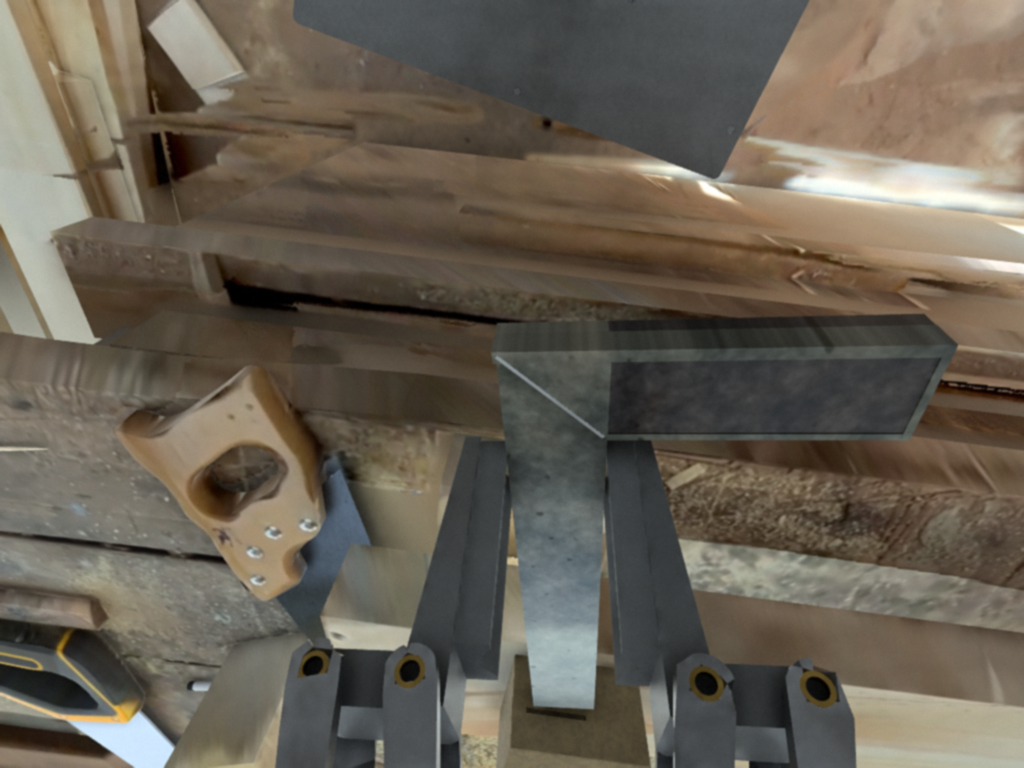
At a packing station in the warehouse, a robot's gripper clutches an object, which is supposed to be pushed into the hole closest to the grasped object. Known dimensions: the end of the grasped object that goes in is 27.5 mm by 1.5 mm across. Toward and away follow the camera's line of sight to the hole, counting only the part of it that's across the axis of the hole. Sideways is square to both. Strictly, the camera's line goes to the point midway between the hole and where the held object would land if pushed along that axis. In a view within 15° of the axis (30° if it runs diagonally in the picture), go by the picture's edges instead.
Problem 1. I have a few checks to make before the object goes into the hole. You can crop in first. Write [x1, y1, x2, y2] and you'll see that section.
[460, 548, 680, 768]
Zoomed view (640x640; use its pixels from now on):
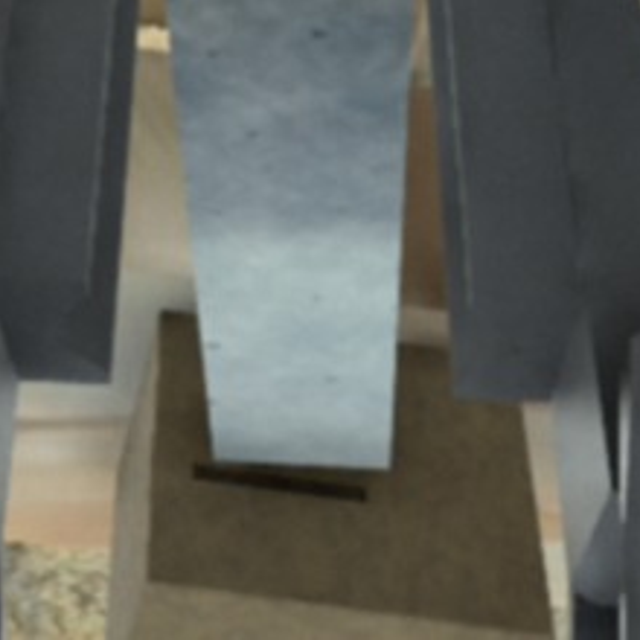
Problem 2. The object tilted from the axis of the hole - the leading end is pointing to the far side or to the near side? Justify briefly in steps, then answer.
Leading end at (301, 459)
50 mm back along its center line: (296, 303)
If it were straight, that would be at (372, 276)
The difference has a component of 53.7 px to the near side
At about 6.35 px/mm, that's 53.7 / 6.35 = 8.5 mm
Its back end leans asin(8.5 / 50) = 10° that way, so its leading end points to the far side
Answer: Far side
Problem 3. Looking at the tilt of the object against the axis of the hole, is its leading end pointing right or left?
Right
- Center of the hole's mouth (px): (279, 483)
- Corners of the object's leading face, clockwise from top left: (214, 449), (389, 458), (389, 469), (214, 459)
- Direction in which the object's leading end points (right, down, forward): [0.07, 0.79, 0.60]
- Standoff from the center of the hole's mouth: 8.5 mm
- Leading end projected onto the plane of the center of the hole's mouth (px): (291, 486)
